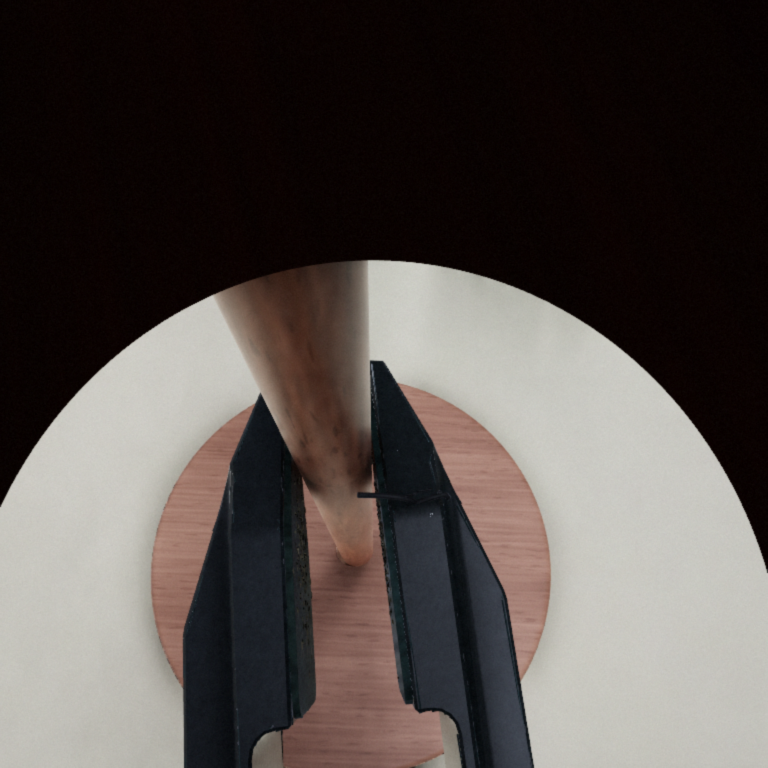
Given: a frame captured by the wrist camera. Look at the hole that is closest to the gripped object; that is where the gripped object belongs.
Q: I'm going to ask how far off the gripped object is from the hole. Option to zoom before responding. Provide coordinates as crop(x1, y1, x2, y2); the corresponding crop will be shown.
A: crop(310, 480, 430, 600)
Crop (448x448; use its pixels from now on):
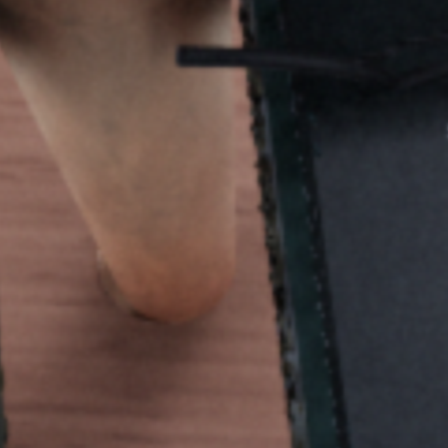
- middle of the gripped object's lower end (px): (174,258)
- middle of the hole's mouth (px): (162,255)
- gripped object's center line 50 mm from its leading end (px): (158,193)
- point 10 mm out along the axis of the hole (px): (163,226)
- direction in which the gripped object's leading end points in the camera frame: [-0.01, 0.33, 0.94]
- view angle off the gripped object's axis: 6°
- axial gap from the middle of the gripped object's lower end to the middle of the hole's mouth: 3.9 mm
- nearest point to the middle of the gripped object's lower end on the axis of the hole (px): (163,244)
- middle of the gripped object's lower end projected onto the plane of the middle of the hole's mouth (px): (173,269)

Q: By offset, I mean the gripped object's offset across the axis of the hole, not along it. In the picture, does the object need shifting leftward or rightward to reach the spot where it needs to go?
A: It needs shifting leftward.

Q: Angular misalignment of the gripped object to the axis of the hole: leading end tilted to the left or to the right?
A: right

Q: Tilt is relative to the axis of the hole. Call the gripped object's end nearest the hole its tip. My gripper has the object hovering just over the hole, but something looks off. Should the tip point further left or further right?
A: Further left.

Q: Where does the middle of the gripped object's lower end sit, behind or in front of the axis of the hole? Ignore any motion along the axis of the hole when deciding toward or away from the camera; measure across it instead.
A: in front

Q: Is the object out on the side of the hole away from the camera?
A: No

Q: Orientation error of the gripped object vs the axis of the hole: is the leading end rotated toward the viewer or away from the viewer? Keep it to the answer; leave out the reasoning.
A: away
